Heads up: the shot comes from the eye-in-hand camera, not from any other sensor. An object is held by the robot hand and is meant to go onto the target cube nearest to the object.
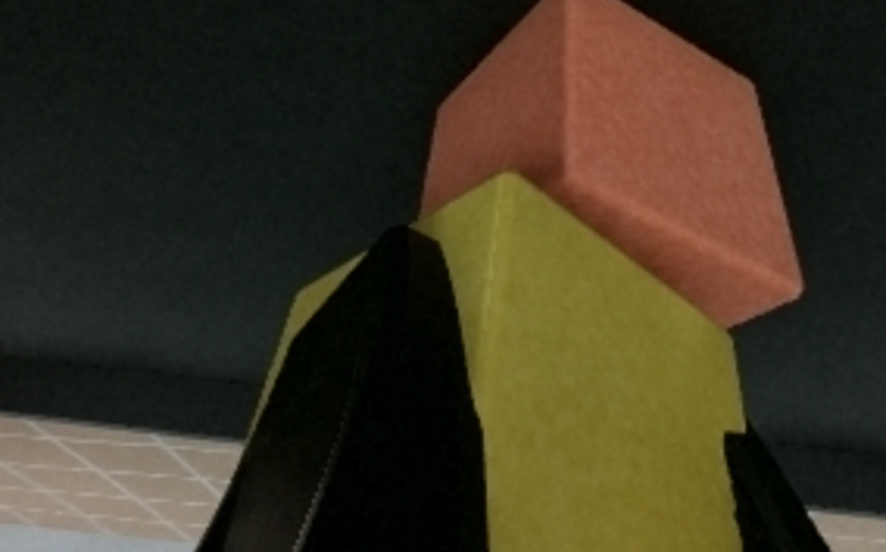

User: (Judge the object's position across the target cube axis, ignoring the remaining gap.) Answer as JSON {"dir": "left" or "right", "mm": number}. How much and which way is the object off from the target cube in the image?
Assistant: {"dir": "left", "mm": 9.7}
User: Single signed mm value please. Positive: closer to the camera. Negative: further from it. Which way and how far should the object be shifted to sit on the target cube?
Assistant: -6.6
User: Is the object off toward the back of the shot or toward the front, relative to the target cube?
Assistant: Toward the front
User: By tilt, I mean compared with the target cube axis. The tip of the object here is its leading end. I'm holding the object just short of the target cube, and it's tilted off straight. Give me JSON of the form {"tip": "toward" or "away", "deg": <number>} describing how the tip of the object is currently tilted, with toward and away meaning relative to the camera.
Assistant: {"tip": "away", "deg": 3}
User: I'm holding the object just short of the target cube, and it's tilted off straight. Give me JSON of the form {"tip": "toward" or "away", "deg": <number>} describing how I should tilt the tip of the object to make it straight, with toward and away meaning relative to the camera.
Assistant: {"tip": "toward", "deg": 3}
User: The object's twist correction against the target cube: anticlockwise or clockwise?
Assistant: The twist correction is anticlockwise.
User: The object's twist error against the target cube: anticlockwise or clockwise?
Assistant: The twist error is clockwise.
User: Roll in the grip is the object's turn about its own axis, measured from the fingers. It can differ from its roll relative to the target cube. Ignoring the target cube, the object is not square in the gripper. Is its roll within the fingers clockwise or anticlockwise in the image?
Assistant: Clockwise
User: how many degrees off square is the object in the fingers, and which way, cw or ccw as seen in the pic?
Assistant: 9° cw
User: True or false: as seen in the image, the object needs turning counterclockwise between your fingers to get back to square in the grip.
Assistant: True
